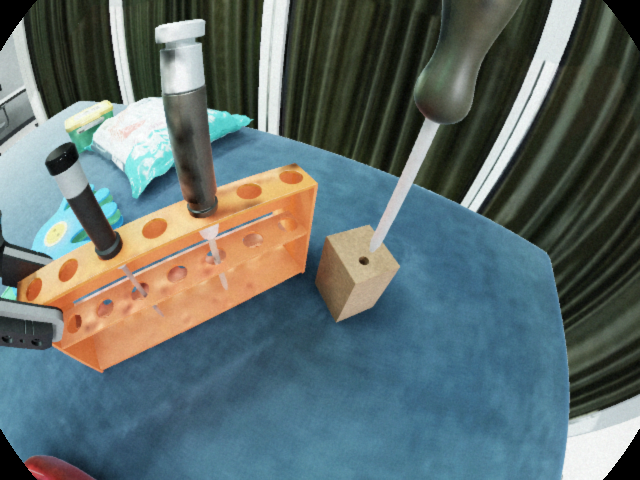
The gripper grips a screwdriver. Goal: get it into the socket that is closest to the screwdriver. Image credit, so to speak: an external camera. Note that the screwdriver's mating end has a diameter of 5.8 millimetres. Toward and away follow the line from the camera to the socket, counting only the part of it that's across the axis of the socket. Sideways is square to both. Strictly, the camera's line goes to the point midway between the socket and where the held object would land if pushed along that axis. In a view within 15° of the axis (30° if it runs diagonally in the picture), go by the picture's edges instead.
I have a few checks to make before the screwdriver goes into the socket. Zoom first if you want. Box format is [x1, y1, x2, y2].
[320, 200, 420, 300]
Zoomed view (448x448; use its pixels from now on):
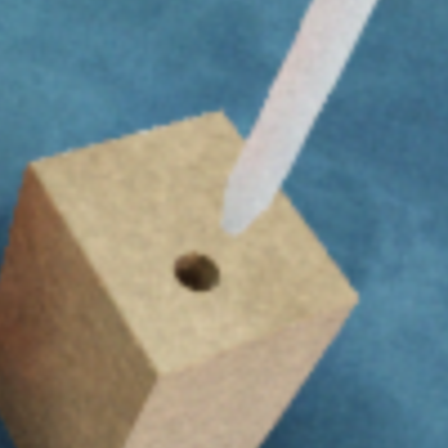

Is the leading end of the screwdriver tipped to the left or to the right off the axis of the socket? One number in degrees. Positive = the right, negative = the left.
-1

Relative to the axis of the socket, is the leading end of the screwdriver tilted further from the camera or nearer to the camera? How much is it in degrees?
Nearer, 1 degree
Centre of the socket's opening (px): x=196, y=272
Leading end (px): x=231, y=226
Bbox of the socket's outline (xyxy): [173, 252, 220, 292]
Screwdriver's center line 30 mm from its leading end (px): x=321, y=47
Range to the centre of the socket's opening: 14.8 cm
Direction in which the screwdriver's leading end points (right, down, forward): [-0.17, 0.65, 0.74]
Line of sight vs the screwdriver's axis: 44 degrees
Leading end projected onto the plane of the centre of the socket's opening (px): x=208, y=274
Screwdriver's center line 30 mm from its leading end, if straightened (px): x=313, y=48
